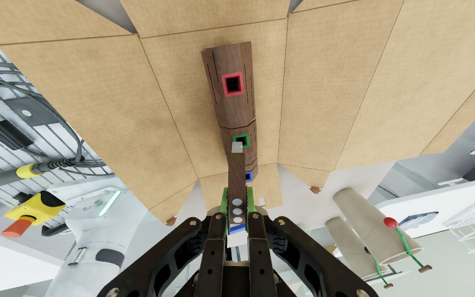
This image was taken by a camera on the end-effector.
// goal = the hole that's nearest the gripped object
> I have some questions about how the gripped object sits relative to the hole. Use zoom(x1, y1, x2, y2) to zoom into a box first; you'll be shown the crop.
zoom(170, 90, 270, 190)
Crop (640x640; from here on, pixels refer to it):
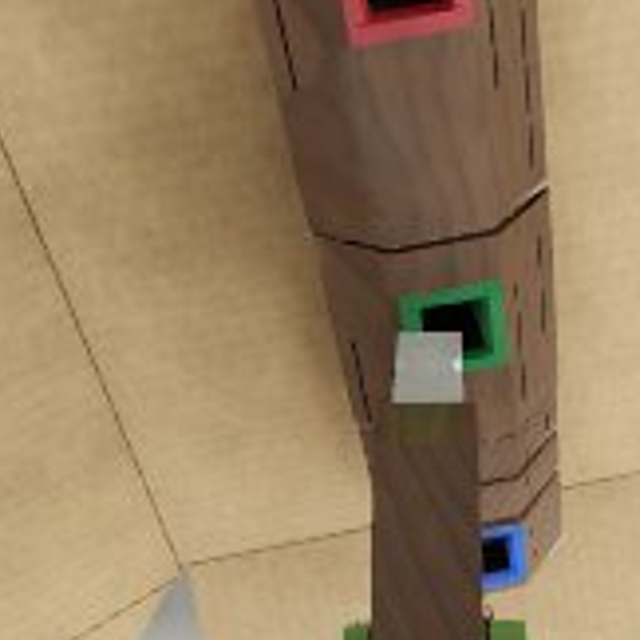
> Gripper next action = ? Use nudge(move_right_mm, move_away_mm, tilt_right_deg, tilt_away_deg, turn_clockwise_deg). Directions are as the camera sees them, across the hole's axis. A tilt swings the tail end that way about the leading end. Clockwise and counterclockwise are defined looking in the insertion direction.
nudge(6.1, 2.4, 8, 8, -6)
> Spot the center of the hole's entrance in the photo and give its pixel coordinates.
[455, 332]
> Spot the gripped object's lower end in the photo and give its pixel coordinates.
[429, 351]
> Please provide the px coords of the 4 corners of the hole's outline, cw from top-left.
[417, 310], [485, 297], [491, 353], [425, 366]
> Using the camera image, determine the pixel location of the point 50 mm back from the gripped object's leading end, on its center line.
[427, 508]
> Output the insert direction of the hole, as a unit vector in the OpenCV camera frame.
[-0.16, -0.57, 0.80]
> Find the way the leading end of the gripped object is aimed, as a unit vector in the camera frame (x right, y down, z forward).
[0.01, -0.49, 0.87]
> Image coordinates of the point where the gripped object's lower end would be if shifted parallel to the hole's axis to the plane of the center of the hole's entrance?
[424, 332]
